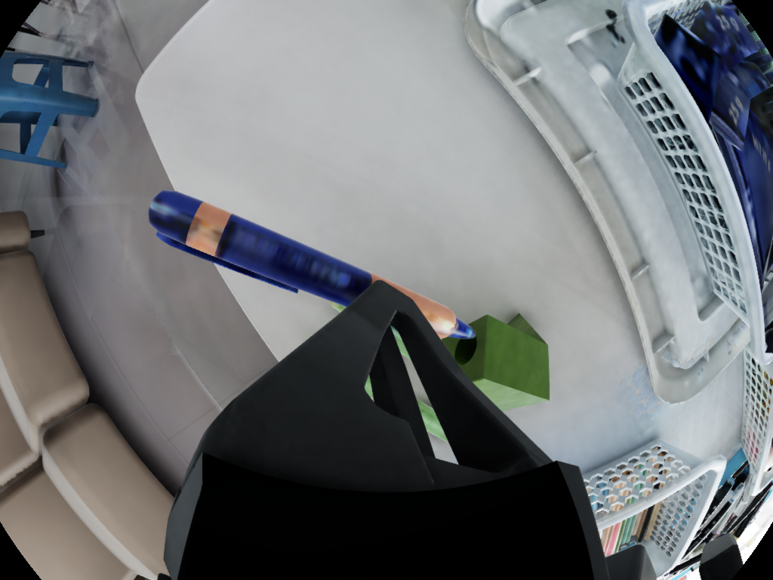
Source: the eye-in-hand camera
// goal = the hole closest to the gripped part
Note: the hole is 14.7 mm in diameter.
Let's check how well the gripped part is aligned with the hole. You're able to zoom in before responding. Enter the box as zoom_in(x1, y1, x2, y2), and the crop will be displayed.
zoom_in(400, 280, 520, 400)
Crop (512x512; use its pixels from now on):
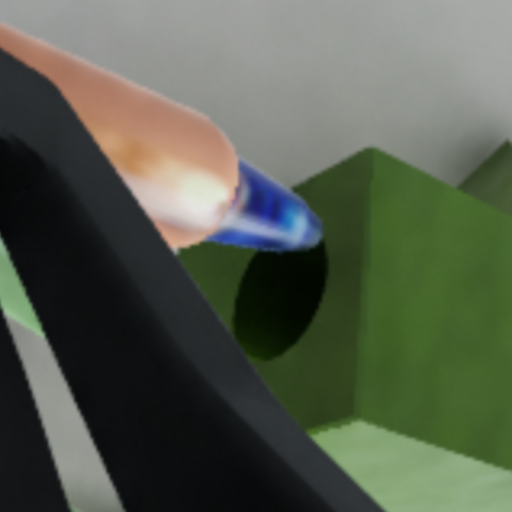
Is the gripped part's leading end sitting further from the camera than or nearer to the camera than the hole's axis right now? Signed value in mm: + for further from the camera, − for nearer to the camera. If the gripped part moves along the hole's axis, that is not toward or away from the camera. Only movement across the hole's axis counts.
-5.1
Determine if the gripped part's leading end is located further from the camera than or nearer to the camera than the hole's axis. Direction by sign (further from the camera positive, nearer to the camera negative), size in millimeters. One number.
-5.1
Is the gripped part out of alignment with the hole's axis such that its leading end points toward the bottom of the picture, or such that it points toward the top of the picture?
up
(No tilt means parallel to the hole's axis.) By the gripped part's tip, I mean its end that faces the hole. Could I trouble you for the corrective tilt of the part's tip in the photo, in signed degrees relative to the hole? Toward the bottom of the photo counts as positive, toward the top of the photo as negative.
+2°
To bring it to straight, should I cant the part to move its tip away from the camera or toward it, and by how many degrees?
Tip toward the camera, 12°
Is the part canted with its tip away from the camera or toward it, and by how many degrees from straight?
Tip away from the camera, 12°
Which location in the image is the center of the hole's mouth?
(278, 291)
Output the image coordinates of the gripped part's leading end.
(310, 232)
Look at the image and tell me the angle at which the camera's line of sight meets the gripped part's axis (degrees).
44
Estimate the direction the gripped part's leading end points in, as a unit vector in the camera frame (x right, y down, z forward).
[0.81, 0.33, 0.48]
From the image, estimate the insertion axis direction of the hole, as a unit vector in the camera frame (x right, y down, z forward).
[0.87, 0.39, 0.29]
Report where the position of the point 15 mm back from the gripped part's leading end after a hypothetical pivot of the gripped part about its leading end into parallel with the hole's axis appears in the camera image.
(188, 178)
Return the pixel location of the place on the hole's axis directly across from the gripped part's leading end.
(257, 282)
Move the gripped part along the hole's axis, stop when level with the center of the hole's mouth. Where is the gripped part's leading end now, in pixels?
(331, 242)
